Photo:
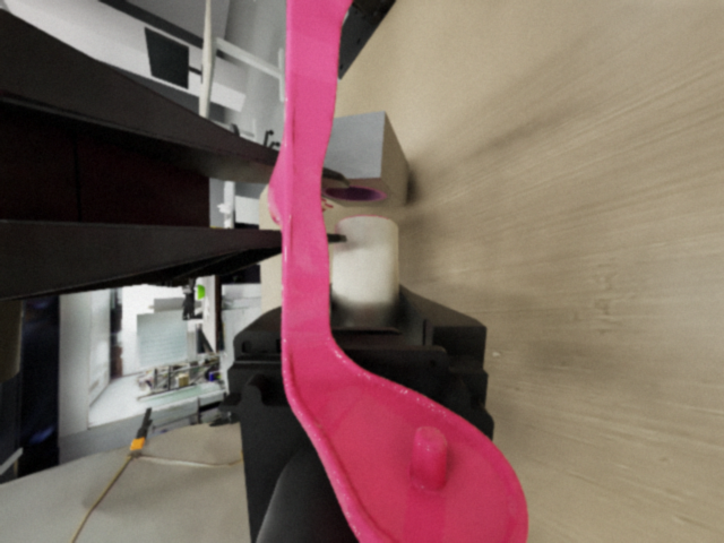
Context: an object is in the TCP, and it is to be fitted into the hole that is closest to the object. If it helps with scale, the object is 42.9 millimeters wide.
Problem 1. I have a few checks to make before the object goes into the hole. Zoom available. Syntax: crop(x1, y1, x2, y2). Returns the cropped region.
crop(240, 40, 530, 330)
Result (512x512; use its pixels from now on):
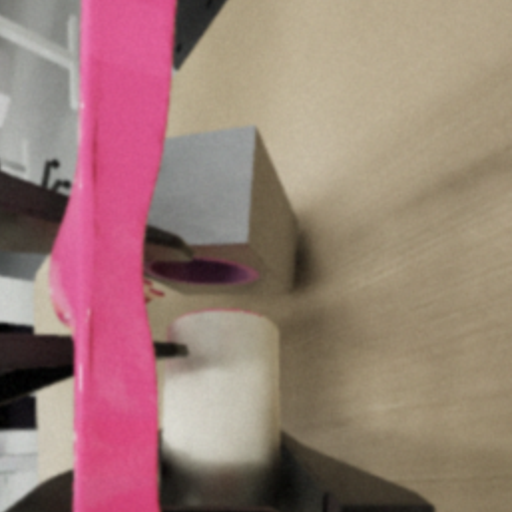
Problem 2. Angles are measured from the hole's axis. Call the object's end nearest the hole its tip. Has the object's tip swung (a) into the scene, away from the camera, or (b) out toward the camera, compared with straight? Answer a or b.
a
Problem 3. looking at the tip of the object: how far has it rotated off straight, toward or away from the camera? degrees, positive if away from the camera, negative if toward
+17°
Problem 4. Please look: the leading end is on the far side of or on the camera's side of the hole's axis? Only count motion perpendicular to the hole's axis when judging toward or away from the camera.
camera's side
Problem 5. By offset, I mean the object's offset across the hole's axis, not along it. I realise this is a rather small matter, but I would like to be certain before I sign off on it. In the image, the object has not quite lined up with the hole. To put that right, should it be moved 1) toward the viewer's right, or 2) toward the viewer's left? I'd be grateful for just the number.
2
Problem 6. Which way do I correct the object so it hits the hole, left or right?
left
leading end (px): [222, 330]
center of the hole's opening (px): [199, 272]
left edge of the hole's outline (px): [149, 269]
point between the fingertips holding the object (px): [223, 443]
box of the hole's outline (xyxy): [149, 258, 249, 283]
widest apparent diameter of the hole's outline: 101 px
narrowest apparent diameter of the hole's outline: 24 px
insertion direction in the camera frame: [0.07, -0.99, -0.09]
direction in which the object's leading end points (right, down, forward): [0.02, -0.98, 0.20]
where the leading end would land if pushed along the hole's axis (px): [227, 255]
